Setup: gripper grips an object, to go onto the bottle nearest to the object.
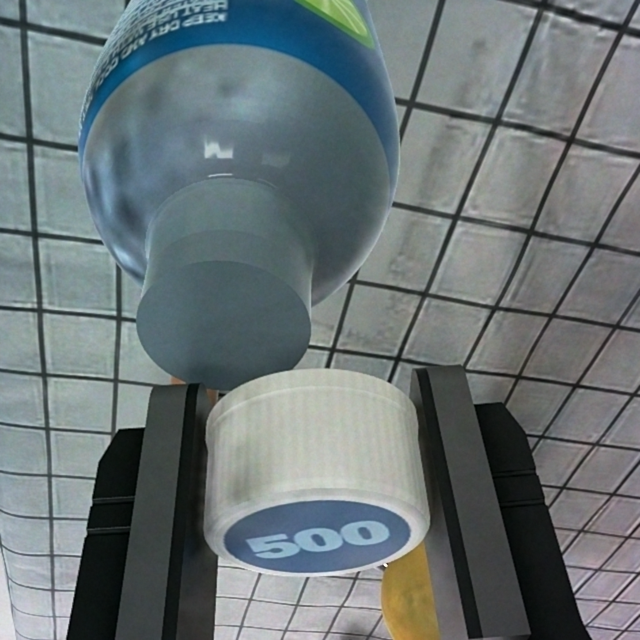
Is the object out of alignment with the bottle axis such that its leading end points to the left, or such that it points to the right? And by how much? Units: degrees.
left, 1°
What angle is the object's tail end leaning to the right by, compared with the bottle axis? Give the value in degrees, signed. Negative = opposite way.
1
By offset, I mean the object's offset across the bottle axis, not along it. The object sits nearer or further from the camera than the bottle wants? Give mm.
Further, 12 mm.
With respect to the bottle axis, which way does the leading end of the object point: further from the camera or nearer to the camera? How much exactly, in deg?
nearer, 10°
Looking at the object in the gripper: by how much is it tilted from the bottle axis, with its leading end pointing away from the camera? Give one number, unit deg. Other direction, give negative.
-10
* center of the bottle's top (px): x=224, y=331
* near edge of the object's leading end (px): x=321, y=367
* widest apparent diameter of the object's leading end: 211 px
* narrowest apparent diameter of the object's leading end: 109 px
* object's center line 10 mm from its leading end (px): x=315, y=490
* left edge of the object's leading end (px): x=206, y=428
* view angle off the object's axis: 60°
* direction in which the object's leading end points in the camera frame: [-0.05, -0.77, 0.64]
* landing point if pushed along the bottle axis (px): x=311, y=391
